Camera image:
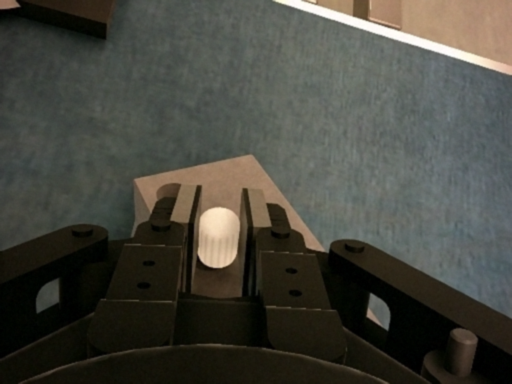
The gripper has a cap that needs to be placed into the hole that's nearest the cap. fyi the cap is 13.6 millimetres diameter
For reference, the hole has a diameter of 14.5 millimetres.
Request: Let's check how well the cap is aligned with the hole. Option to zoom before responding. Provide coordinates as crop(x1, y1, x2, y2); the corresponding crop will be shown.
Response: crop(160, 200, 280, 320)
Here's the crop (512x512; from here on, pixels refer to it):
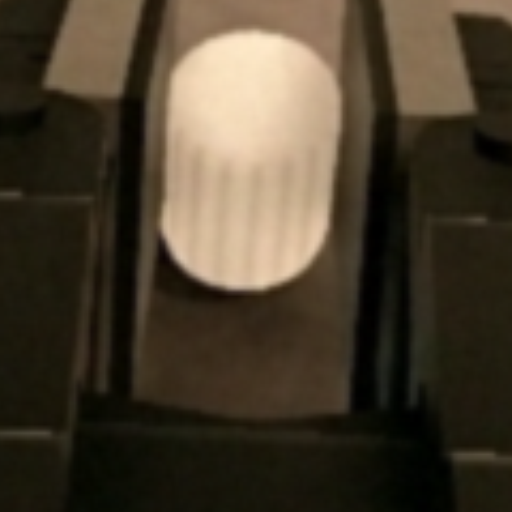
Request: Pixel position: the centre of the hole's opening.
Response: (203, 236)
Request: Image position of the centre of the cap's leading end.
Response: (242, 229)
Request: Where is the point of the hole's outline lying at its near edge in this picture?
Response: (197, 301)
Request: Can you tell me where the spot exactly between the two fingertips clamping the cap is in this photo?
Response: (256, 92)
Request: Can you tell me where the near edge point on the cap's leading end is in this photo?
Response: (237, 298)
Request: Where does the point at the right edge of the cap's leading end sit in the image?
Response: (324, 235)
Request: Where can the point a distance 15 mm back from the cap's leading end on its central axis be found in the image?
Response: (252, 116)
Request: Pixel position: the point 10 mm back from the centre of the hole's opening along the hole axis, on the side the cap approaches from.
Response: (209, 154)
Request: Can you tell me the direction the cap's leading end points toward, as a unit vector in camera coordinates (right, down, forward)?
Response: [-0.10, 0.67, 0.73]
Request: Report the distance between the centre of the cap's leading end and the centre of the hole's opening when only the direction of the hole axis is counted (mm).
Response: 5.8 mm
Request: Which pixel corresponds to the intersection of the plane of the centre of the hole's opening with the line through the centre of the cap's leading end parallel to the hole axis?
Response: (238, 276)
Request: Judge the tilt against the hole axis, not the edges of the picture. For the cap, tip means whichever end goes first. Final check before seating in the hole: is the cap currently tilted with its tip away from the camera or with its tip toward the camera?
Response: It is tilted with its tip 7° away from the camera.
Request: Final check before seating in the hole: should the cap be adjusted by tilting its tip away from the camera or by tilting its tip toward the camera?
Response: It should be adjusted by tilting its tip 7° toward the camera.
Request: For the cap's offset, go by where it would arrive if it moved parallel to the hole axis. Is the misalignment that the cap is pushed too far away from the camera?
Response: No
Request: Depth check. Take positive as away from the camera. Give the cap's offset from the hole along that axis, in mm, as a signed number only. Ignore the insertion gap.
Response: -4.2
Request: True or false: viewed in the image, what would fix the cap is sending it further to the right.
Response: False
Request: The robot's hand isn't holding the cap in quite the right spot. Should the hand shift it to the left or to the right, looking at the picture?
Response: It should shift it to the left.
